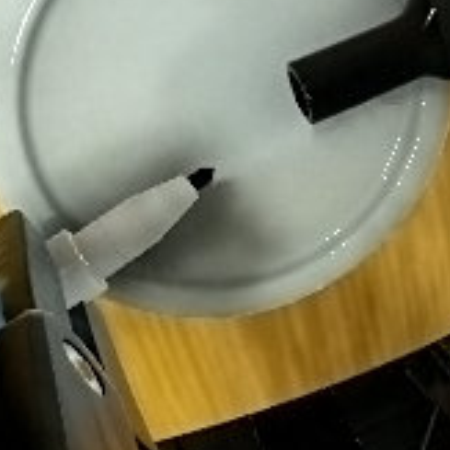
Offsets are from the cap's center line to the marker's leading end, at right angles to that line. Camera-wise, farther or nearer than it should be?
Nearer

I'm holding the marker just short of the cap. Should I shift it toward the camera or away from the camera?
I should shift it away from the camera.

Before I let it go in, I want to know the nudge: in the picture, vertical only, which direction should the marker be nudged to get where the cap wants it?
Up

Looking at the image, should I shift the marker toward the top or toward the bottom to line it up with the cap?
Shift it toward the top of the image.

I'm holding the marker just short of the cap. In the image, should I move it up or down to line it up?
up

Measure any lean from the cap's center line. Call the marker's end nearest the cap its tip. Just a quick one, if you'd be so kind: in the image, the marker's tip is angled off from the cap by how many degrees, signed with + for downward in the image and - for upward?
-16°

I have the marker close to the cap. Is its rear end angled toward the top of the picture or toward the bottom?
Bottom
